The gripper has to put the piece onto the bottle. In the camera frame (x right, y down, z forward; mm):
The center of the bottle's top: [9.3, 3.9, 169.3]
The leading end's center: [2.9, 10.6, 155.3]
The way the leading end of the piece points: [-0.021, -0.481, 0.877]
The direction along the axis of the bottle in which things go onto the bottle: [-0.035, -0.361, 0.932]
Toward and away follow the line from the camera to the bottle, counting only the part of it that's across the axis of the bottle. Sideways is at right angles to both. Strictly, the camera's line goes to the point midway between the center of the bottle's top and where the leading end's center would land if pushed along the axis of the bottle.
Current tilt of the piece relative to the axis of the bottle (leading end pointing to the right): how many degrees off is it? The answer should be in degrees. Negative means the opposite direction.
2
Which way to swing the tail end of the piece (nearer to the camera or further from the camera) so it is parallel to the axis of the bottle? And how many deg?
Nearer, 7°
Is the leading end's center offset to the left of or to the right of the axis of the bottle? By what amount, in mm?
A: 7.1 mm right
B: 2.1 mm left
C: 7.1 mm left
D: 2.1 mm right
C
